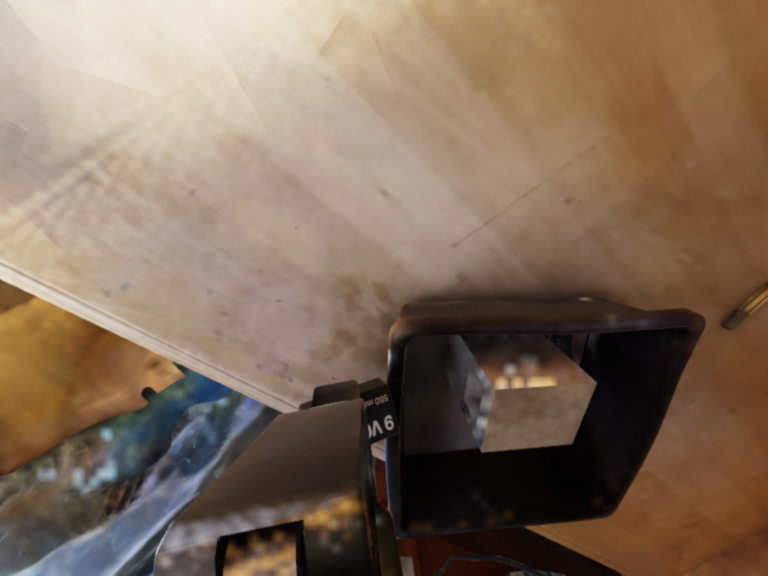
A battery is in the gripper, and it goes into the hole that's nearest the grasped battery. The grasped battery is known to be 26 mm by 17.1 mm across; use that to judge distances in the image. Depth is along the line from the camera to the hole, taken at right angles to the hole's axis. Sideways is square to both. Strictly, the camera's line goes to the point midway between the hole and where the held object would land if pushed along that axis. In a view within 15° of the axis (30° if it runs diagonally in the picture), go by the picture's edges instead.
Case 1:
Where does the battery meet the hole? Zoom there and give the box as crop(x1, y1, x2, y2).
crop(330, 290, 520, 480)
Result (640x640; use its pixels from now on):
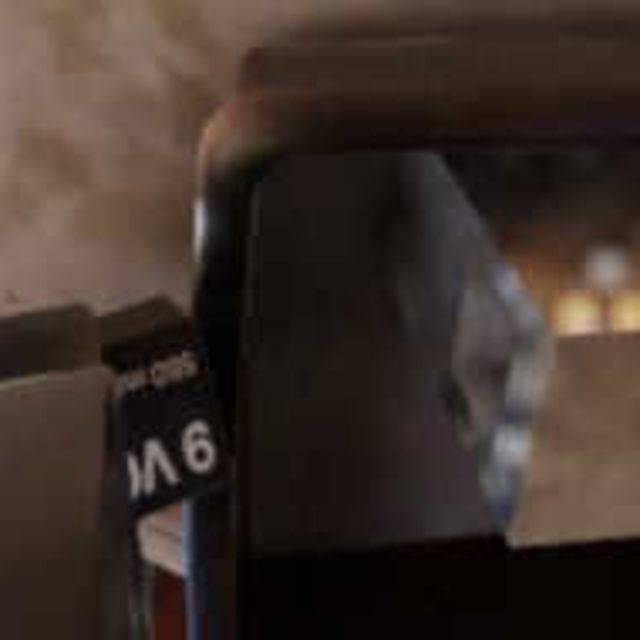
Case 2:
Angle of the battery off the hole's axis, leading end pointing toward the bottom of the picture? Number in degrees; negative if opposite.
-15.0
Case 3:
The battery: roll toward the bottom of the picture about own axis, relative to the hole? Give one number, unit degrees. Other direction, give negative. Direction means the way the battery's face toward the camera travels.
-24.4
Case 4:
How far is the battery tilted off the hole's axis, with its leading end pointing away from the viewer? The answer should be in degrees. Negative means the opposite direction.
7.0
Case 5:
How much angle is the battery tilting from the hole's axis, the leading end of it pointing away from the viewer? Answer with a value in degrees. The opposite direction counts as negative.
7.0
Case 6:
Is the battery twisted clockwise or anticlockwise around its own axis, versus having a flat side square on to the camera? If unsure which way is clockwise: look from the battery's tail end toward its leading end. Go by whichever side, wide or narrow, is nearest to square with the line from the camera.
clockwise
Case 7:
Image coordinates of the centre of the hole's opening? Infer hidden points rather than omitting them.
(482, 347)
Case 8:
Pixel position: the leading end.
(201, 382)
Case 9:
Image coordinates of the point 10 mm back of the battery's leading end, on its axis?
(142, 404)
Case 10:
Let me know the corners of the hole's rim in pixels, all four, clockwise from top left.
(472, 244), (519, 322), (492, 453), (450, 368)
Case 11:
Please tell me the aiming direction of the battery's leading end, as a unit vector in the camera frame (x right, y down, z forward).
[0.93, -0.22, 0.31]
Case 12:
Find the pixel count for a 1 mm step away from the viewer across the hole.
2.4
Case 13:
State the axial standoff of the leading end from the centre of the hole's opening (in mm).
46.1 mm
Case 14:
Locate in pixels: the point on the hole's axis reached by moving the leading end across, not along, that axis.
(201, 366)
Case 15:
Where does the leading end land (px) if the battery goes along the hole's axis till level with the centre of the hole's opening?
(481, 362)
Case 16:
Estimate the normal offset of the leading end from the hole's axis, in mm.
2.7 mm
